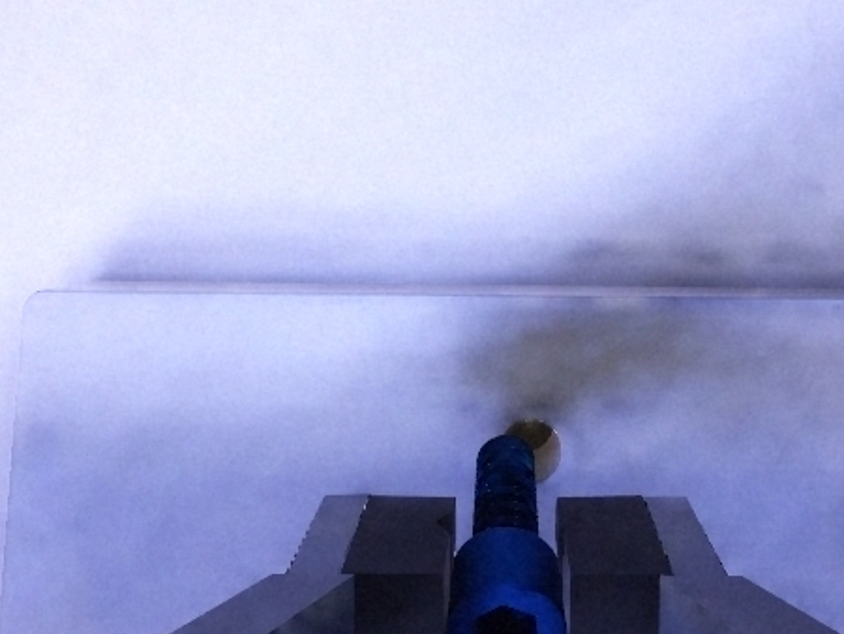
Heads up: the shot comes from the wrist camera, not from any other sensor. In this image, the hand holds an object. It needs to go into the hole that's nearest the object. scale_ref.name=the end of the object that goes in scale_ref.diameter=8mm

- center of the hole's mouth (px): [530, 451]
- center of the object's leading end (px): [505, 457]
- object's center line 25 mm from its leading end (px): [505, 610]
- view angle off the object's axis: 36 degrees
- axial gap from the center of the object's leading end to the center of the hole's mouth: 0.4 cm
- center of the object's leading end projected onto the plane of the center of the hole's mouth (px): [505, 449]
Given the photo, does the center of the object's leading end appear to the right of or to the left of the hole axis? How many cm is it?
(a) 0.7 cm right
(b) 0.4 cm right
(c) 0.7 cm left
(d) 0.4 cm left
d
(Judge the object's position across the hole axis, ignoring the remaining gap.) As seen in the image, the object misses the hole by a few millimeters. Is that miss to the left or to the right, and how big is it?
To the left, 4 mm
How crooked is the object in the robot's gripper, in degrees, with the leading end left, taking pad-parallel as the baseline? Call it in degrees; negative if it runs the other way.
0
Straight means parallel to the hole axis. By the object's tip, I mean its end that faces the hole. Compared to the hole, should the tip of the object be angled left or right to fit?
Left.
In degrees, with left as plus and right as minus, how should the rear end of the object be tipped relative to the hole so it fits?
-2°
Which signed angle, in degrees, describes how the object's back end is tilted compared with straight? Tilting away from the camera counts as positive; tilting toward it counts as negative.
+18°
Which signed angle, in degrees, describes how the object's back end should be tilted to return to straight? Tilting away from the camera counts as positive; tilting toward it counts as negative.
-18°
